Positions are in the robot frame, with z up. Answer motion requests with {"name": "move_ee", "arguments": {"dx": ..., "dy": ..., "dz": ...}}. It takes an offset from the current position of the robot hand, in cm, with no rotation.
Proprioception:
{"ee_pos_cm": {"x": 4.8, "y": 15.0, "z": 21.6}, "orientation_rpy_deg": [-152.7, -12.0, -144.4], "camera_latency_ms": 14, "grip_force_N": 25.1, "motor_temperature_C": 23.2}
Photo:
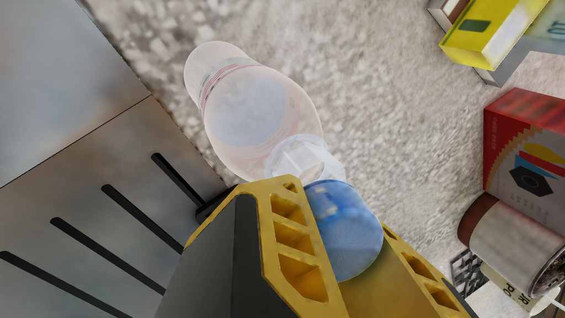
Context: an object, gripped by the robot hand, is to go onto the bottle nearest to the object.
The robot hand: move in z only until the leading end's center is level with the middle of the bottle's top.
{"name": "move_ee", "arguments": {"dx": 0.0, "dy": 0.0, "dz": -0.8}}
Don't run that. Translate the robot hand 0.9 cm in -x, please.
{"name": "move_ee", "arguments": {"dx": -0.9, "dy": 0.0, "dz": 0.0}}
